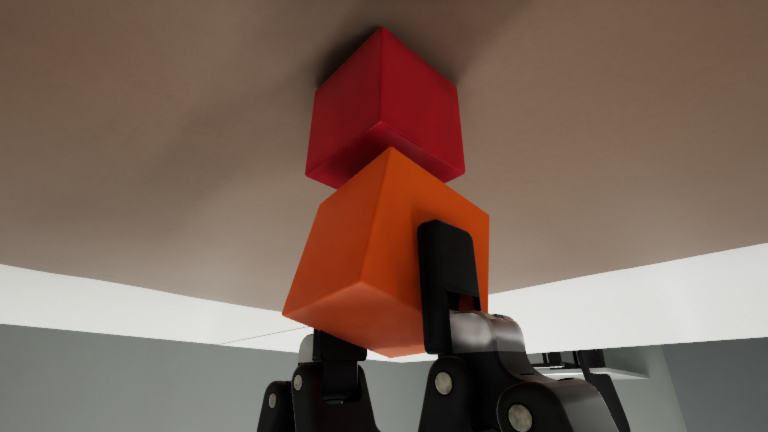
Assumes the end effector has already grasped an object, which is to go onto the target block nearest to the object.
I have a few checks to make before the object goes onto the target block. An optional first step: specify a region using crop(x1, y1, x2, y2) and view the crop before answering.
crop(210, 20, 580, 390)
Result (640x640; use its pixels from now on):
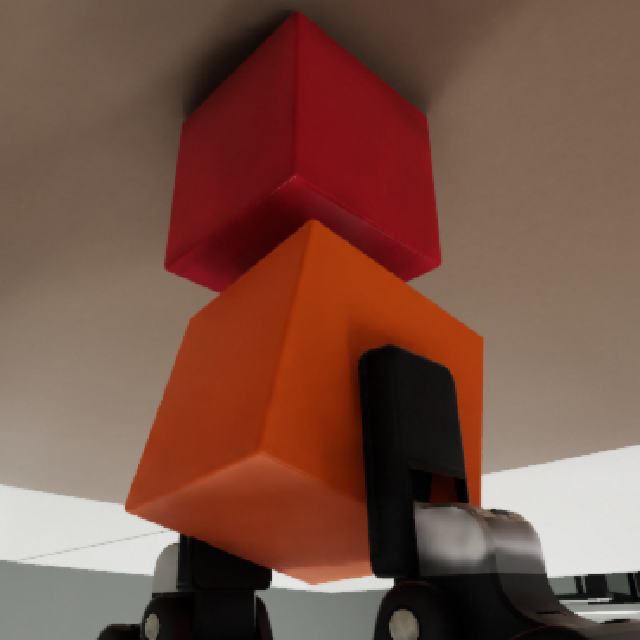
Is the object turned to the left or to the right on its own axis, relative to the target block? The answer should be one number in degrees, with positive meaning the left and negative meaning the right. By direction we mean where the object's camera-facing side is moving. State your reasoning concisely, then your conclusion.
Across its leading end, its midline runs from [243, 272] to [405, 373]
Matched to the target block, that would run from [249, 267] to [398, 376]
So it's rolled about 6° to the left
Final answer: +6
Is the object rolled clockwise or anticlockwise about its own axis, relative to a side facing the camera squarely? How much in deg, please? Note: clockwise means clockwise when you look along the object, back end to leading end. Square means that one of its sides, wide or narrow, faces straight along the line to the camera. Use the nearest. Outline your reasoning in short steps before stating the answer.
Across its leading end, its midline runs from [243, 272] to [405, 373]
Square to the camera, that would run from [226, 307] to [435, 346]
So it's rolled about 33° clockwise
Final answer: Clockwise, 33°
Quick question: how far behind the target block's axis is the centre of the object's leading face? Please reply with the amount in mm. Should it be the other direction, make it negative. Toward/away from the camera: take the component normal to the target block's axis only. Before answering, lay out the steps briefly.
Leading end at [330, 326], target block at [301, 269]
Gap along the axis ≈ 15.0 mm
Pushed straight on, it lands at [329, 271]
Its miss has a component of 2.4 px away from the viewer
Scale that way ≈ 2.23 px/mm
Offset = 2.4 / 2.23 = 1.1 mm
Final answer: +1.1
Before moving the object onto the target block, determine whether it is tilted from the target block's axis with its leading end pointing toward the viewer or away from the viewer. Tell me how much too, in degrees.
Away, 9°
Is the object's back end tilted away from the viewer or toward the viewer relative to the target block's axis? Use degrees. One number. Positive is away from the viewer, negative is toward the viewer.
-9
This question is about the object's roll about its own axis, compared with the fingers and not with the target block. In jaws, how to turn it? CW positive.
+8°
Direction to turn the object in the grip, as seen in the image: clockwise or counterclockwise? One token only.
clockwise
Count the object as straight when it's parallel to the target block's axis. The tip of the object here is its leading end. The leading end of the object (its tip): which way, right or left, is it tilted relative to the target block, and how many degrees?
Right, 9°
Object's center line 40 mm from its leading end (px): [299, 488]
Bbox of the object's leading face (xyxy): [189, 214, 485, 403]
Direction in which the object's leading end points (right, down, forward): [0.18, -0.80, 0.57]
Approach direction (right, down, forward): [0.01, -0.90, 0.44]
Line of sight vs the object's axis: 54°
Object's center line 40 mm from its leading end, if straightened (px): [332, 501]
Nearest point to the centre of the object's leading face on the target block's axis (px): [301, 324]
